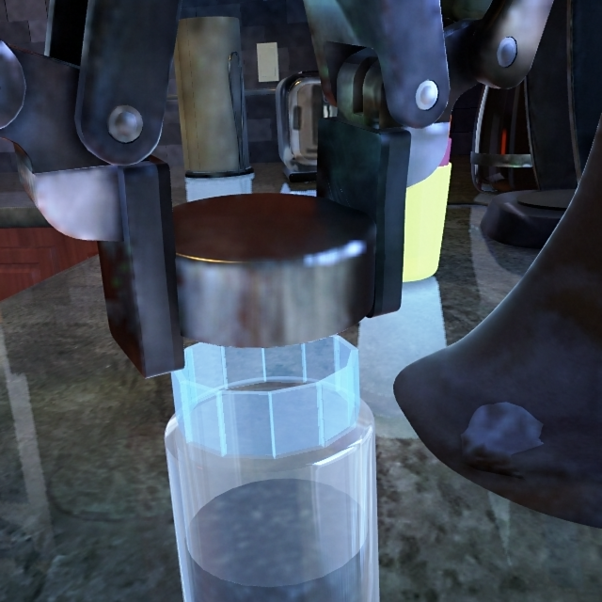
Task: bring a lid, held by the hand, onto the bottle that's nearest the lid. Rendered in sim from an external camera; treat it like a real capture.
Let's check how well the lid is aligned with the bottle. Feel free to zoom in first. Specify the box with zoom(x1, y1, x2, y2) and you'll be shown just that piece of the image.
zoom(30, 150, 380, 500)
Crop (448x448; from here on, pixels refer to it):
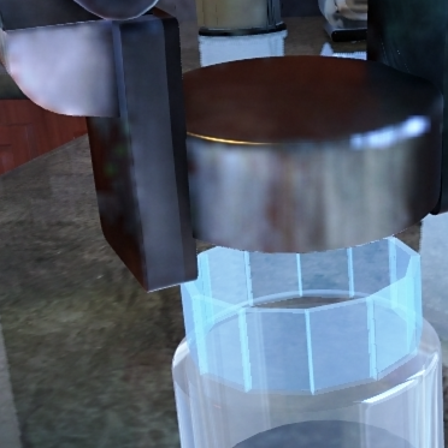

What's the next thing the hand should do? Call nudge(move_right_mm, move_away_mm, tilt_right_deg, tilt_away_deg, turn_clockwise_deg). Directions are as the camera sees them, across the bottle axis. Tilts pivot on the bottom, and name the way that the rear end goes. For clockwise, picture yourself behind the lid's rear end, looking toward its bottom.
nudge(-0.2, 0.0, -2, 8, 0)

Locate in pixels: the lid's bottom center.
(297, 190)

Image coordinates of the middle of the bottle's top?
(300, 264)

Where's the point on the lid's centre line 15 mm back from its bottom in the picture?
(294, 95)

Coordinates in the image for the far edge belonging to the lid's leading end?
(294, 141)

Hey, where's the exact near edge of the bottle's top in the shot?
(304, 312)

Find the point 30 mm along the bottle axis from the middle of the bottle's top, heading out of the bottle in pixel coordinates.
(287, 71)

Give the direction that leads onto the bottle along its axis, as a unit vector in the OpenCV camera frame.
[0.05, 0.96, 0.28]

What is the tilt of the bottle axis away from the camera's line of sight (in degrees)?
69.5°

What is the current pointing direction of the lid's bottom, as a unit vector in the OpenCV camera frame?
[0.01, 0.92, 0.40]

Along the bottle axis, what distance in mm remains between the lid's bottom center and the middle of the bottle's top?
11.9 mm

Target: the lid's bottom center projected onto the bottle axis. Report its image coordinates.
(295, 190)

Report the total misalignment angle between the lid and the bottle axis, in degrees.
8.0°
